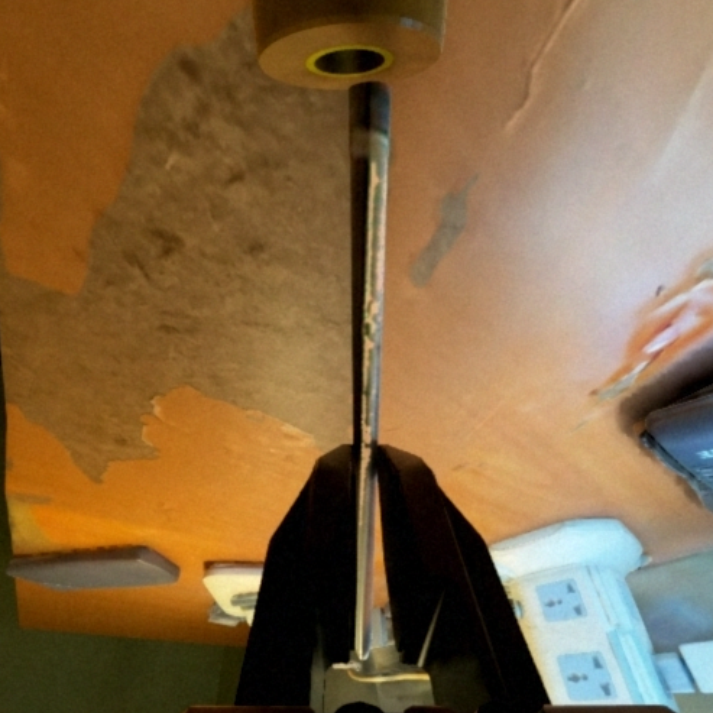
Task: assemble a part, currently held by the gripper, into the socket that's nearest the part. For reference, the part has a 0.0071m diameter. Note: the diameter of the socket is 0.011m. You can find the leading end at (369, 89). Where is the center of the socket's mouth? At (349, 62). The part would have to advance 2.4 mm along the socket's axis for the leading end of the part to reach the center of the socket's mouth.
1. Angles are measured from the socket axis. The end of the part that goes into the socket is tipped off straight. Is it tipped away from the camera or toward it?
away

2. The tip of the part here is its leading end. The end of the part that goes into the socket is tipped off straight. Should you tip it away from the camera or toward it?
toward

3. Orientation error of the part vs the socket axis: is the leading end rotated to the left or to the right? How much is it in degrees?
0°

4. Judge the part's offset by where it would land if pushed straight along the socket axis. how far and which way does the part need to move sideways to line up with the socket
3 mm left

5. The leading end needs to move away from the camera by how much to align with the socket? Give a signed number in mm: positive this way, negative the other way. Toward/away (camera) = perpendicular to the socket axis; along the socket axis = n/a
-3

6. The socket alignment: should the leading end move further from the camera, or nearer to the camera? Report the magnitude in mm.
Nearer, 3 mm
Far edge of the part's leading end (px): (369, 96)
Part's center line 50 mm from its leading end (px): (366, 384)
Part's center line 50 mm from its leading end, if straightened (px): (367, 381)
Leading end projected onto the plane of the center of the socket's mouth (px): (369, 67)
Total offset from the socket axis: 4 mm
